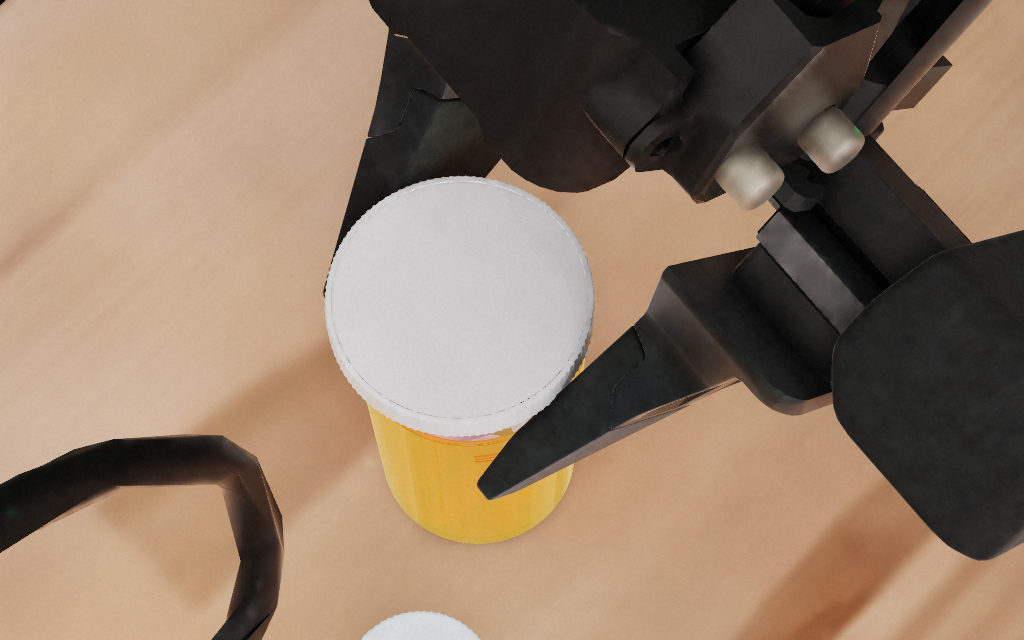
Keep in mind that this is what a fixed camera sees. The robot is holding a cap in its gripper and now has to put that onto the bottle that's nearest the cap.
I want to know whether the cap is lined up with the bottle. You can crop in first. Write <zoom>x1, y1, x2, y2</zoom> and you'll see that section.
<zoom>210, 130, 610, 530</zoom>
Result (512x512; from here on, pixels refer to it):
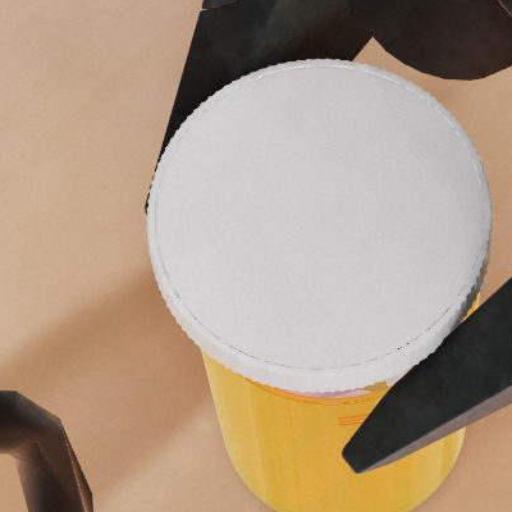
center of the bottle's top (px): [332, 263]
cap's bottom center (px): [321, 231]
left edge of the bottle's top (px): [182, 275]
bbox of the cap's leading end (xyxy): [150, 76, 492, 393]
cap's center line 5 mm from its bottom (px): [319, 217]
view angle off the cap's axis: 22 deg
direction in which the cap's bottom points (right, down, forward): [0.02, 0.37, 0.93]
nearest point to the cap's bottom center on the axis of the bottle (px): [329, 221]
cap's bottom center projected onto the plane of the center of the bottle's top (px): [324, 273]
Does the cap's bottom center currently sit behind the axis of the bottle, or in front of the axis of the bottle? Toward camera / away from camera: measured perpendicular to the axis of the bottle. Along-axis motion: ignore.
in front
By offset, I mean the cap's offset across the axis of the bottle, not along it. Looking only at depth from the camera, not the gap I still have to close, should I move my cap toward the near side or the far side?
Toward the far side.
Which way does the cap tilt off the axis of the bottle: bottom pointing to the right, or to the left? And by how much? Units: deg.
0 deg
